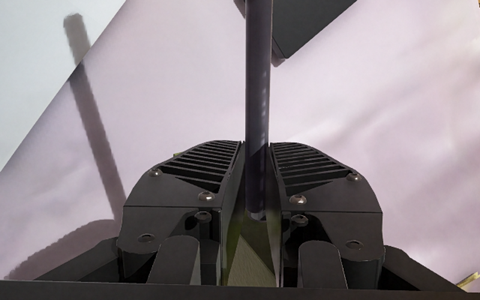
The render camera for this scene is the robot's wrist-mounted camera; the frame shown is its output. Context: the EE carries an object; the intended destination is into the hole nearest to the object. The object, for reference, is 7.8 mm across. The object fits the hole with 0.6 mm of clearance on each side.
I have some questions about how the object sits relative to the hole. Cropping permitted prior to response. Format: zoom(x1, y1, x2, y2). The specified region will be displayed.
zoom(190, 120, 330, 260)
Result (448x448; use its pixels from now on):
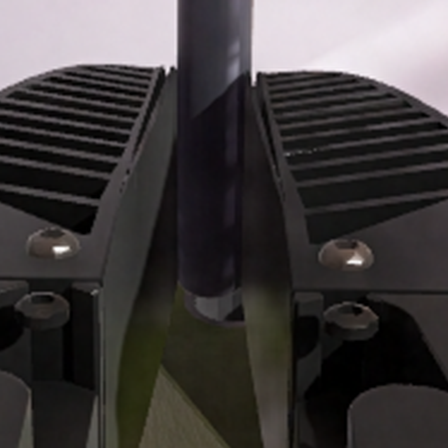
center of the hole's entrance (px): (231, 298)
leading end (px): (210, 282)
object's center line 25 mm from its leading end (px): (213, 88)
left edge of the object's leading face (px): (175, 282)
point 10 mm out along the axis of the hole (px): (232, 227)
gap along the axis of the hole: 5.0 mm
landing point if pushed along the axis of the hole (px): (210, 318)
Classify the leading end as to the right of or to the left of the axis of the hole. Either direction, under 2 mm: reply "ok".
left
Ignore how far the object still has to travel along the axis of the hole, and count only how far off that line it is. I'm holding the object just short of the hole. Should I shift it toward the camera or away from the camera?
I should shift it away from the camera.
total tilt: 1°
